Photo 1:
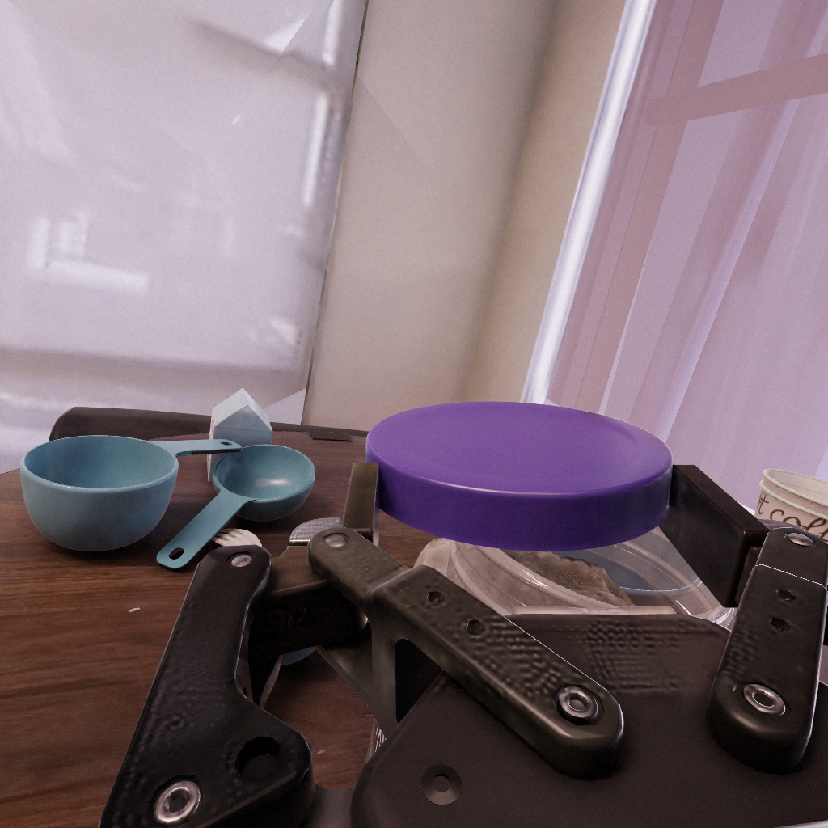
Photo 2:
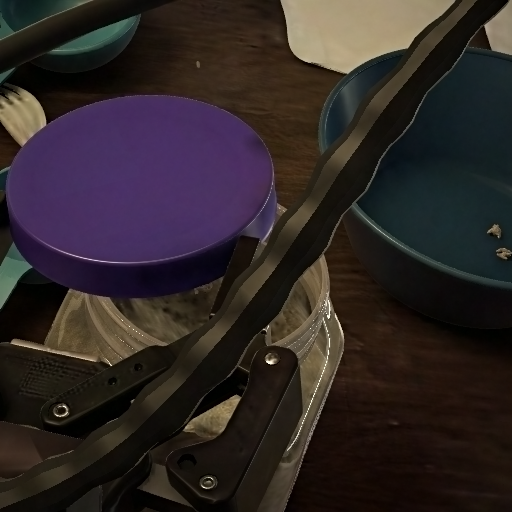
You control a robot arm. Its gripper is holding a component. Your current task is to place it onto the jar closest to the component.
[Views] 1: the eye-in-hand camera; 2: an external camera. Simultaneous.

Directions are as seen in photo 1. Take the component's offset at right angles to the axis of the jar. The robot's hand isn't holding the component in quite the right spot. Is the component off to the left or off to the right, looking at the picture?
It's off to the left.

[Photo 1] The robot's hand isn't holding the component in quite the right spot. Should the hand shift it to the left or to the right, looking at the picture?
It should shift it to the right.

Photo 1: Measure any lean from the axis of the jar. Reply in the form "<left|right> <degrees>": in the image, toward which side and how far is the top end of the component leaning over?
left 11

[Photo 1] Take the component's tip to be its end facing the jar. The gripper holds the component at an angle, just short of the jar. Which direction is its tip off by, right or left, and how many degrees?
Right, 11 degrees
